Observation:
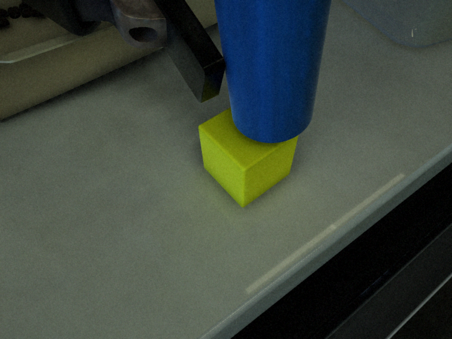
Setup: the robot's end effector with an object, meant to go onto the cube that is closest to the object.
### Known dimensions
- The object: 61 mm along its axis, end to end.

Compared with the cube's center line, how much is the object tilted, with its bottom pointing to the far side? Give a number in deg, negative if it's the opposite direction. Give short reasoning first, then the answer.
If it were straight, the object would be seen about 46° from end-on
It's seen about 42° from end-on
Its top leans 46 - 42 = 4° to the near side, so its bottom points to the far side
Answer: 4
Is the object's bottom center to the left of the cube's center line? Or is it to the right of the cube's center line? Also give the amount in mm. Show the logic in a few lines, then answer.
Bottom at [271, 111], cube at [248, 128]
Gap along the axis ≈ 4.9 mm
Pushed straight on, it lands at [270, 120]
Its miss has a component of 22.0 px right
Scale that way ≈ 2.61 px/mm
Offset = 22.0 / 2.61 = 8.4 mm
Answer: 8.4 mm right
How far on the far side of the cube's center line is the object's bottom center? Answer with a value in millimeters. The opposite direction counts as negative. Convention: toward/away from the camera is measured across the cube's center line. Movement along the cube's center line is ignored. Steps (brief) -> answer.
Bottom at [271, 111], cube at [248, 128]
Gap along the axis ≈ 4.9 mm
Pushed straight on, it lands at [270, 120]
Its miss has a component of 9.2 px to the far side
Scale that way ≈ 1.9 px/mm
Offset = 9.2 / 1.9 = 4.8 mm
Answer: 4.8
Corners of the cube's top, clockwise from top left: [196, 124], [251, 93], [301, 131], [243, 170]
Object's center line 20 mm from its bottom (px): [271, 69]
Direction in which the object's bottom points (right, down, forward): [0.14, 0.53, 0.84]
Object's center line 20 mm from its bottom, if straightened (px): [277, 66]
